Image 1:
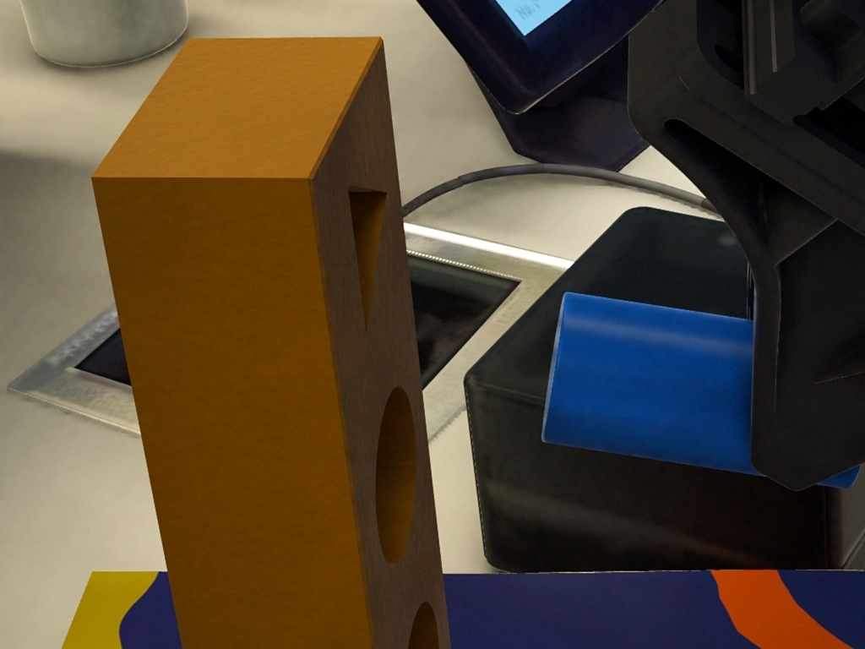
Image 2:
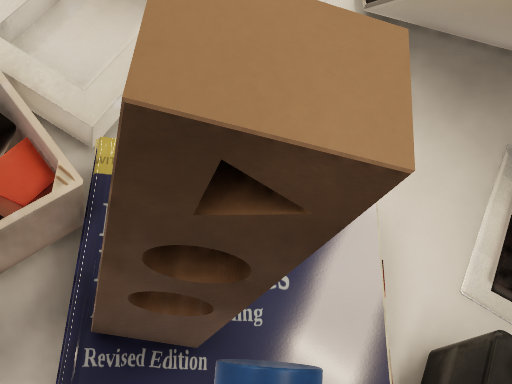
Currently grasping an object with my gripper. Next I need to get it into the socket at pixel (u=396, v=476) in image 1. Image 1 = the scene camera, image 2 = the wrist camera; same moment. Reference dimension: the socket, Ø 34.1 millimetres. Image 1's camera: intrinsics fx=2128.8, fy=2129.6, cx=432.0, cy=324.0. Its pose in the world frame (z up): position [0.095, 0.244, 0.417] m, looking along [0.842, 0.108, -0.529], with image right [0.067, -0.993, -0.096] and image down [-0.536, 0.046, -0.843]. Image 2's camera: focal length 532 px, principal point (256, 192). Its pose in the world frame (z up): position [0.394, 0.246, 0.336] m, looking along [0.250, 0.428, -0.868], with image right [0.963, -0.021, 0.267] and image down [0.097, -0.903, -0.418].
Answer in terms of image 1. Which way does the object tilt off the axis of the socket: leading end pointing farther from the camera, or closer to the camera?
closer
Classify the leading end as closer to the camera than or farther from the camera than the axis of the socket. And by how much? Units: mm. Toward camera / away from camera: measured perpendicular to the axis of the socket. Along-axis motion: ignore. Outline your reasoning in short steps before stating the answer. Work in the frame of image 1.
Image 1: leading end at (552, 366), socket at (396, 476)
Image 2: leading end at (269, 363), socket at (196, 265)
Let g be the gap along the axis, d the offset away from image 1's camera, and s the offset downward in image 1
s ≈ -21.8 mm
In image 1 it looks 29.5 mm out along the axis: 0.98 g + 0.22 d + 0.01 s = 29.5
In image 2 it looks 23.7 mm across the axis (right is positive): 0.74 d - 0.68 s = 23.7
Solving: g = 27.6 mm, d = 12.0 mm
So: 12.0 mm farther
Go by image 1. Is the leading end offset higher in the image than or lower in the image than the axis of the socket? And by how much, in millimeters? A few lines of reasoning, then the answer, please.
Leading end at (552, 366), socket at (396, 476)
Gap along the axis ≈ 27.6 mm
Pushed straight in, it lands at (413, 363)
Its miss has a component of 112.9 px up in the image
Scale that way ≈ 5.19 px/mm
Offset = 112.9 / 5.19 = 21.8 mm
So: 21.8 mm higher
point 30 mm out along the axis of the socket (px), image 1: (552, 481)
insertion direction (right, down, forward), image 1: [-0.98, -0.02, 0.21]
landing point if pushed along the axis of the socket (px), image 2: (276, 268)
